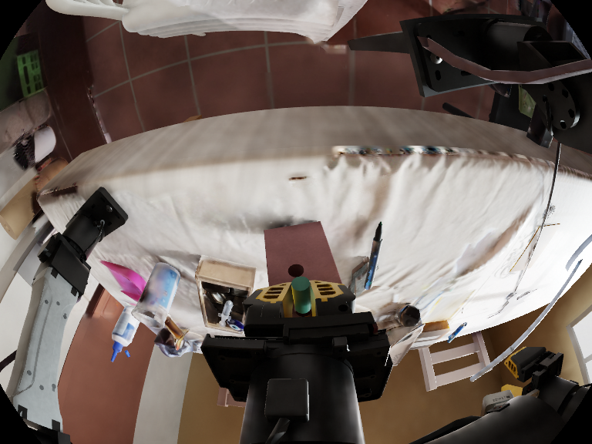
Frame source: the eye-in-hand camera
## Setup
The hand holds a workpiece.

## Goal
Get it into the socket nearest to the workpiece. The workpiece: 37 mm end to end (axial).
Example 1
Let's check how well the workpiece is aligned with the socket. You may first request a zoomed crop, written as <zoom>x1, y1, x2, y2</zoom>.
<zoom>260, 260, 360, 360</zoom>
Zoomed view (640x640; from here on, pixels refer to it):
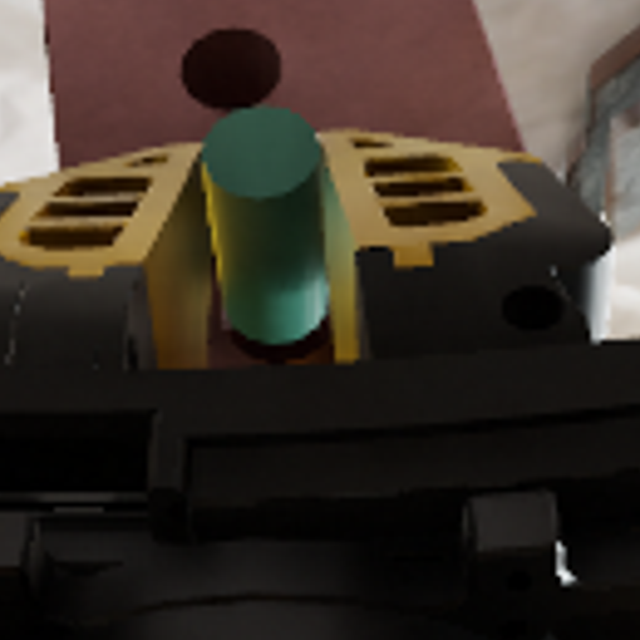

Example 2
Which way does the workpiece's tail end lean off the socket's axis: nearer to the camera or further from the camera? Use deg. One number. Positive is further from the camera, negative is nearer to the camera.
+4

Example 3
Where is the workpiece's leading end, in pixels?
(276, 300)

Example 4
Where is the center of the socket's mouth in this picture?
(280, 311)

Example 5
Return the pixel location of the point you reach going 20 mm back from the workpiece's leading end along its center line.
(268, 224)

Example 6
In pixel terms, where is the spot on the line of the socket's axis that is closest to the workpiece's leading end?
(278, 298)

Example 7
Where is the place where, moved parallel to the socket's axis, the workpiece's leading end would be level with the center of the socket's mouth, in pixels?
(277, 313)
